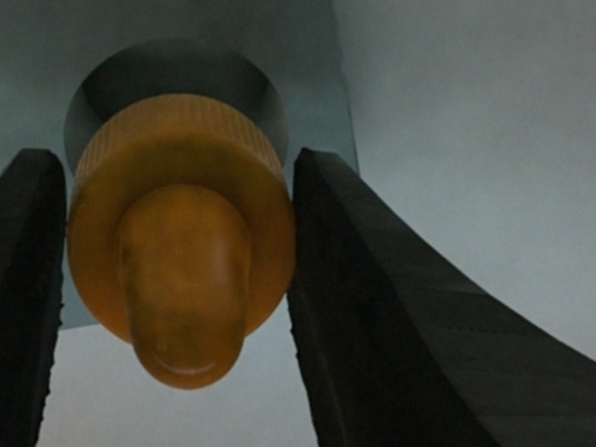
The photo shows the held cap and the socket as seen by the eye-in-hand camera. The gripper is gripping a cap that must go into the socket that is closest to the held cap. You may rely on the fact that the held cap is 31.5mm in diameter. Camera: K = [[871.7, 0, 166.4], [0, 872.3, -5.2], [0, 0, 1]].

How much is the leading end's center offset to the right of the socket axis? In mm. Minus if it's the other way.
0
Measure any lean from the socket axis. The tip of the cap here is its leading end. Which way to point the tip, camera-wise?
Toward the camera.
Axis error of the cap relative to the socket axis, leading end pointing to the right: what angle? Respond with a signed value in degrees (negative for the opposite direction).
-0.7
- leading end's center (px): (179, 196)
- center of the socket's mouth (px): (176, 140)
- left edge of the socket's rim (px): (63, 143)
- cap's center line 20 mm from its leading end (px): (182, 248)
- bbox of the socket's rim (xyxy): [63, 37, 288, 234]
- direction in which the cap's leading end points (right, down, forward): [-0.01, -0.10, 1.00]
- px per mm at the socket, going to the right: 6.0
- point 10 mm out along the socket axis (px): (177, 173)
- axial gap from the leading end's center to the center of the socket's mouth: 16 mm
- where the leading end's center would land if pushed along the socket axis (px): (177, 140)
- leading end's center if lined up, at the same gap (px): (177, 196)
